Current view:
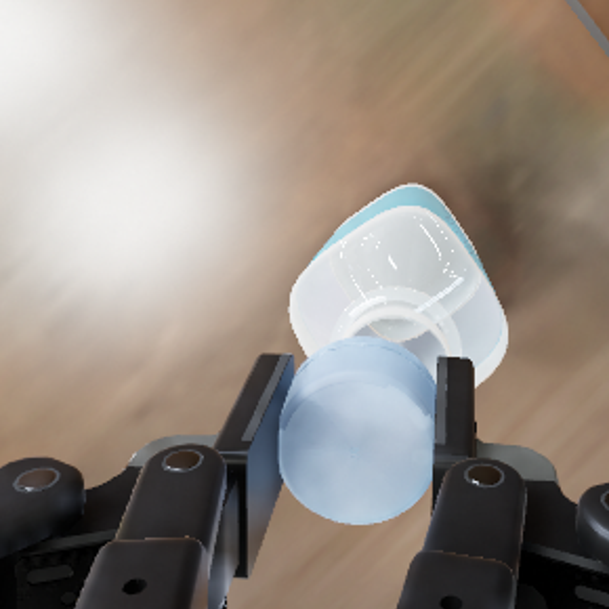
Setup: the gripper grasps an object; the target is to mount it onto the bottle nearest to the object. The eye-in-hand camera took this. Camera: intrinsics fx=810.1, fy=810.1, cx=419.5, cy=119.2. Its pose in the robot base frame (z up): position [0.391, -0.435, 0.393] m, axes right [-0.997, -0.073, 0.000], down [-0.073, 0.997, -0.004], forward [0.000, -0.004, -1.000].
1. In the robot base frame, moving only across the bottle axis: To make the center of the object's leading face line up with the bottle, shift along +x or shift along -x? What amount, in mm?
-x, 5 mm
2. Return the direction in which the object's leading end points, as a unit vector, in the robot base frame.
[-0.02, -0.15, -0.99]
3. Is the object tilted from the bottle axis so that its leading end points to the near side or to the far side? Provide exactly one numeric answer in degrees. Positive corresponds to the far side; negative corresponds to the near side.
-9
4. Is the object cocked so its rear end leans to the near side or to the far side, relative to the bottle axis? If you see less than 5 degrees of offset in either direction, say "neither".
Far side
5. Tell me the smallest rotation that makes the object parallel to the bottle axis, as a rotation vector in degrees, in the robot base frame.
[9, -1, 0]
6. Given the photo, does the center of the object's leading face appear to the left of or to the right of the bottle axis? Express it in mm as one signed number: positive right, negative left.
-5
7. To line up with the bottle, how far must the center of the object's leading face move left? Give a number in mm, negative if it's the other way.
-5
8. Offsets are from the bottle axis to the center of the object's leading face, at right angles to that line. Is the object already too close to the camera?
No
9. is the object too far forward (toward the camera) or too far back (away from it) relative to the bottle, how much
too far back, 2 mm
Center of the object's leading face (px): [364, 408]
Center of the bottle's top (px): [392, 374]
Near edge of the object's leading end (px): [375, 336]
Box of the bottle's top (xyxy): [332, 314, 453, 435]
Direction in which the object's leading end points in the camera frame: [0.03, -0.15, 0.99]
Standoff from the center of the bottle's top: 17 mm
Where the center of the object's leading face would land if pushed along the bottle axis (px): [369, 381]
